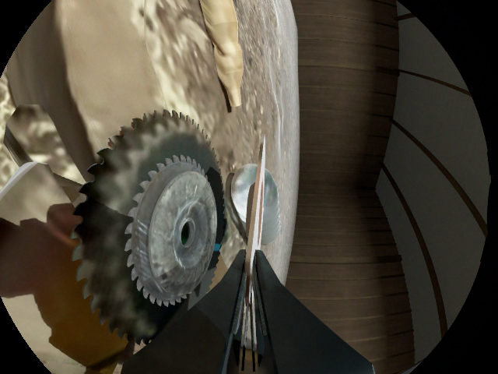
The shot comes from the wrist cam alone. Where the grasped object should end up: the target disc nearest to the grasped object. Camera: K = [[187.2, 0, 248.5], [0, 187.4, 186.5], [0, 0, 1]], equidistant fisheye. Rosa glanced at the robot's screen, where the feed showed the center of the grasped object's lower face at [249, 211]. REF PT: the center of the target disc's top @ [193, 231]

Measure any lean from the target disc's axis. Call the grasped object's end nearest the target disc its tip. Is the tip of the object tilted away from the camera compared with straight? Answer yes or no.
no

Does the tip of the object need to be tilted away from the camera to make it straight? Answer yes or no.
yes

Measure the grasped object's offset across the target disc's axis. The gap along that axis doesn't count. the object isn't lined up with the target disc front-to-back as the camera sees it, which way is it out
back, away from the camera

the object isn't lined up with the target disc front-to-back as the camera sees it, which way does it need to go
forward, toward the camera
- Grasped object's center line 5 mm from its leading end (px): [256, 212]
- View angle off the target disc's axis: 60°
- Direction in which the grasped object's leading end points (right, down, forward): [-0.99, -0.06, 0.11]

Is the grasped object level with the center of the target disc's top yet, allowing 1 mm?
No
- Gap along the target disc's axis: 37 mm
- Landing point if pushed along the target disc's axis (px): [204, 207]
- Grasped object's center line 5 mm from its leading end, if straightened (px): [256, 212]
